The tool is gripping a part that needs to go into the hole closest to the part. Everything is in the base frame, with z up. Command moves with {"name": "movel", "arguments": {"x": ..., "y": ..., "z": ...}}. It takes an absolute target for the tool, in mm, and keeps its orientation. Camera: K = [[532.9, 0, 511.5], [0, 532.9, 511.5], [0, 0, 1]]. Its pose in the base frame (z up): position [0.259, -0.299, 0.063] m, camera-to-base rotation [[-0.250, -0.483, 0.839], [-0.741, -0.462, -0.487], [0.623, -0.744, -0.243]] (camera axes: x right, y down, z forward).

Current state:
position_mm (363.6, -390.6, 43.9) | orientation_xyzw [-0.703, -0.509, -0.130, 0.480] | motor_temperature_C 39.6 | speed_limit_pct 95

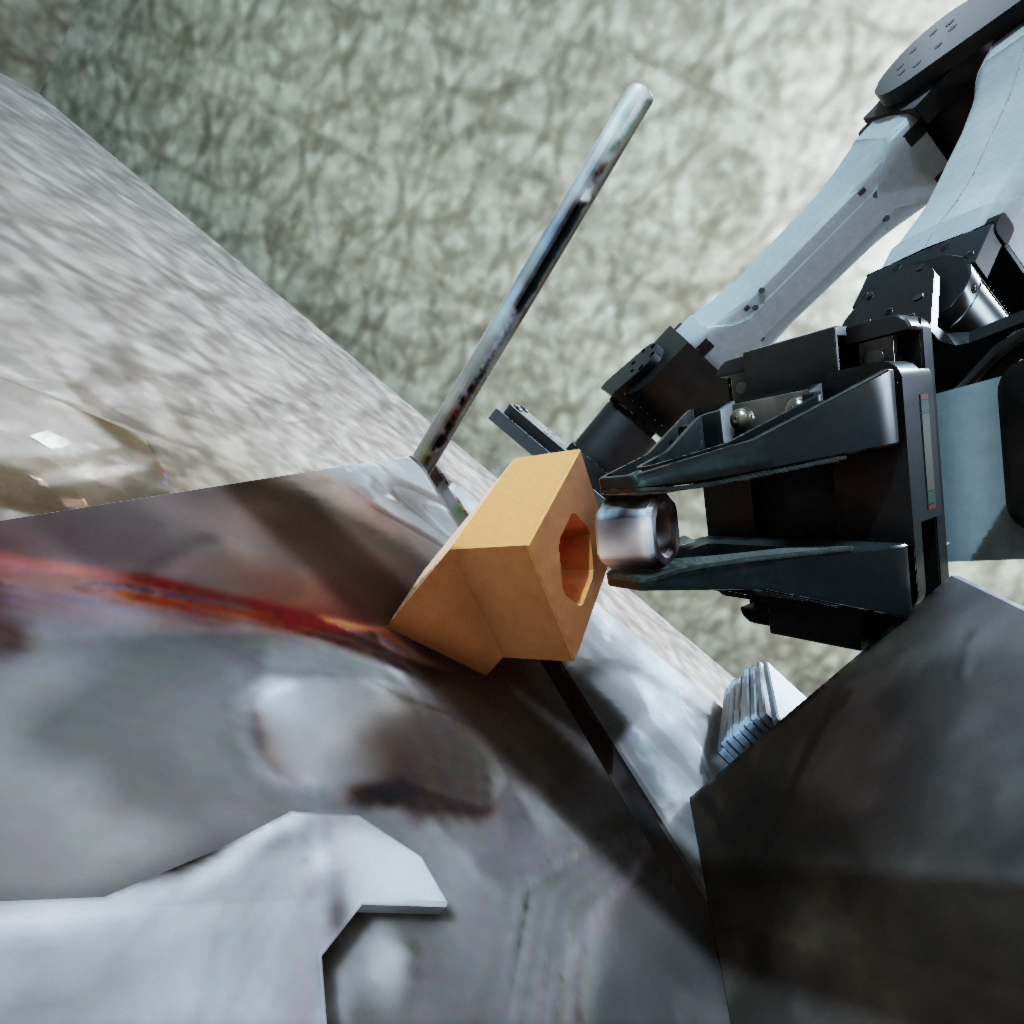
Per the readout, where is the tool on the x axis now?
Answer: 363.6

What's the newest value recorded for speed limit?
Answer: 95%

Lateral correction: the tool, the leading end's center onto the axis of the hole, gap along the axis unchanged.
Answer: {"name": "movel", "arguments": {"x": 355.0, "y": -387.4, "z": 38.6}}
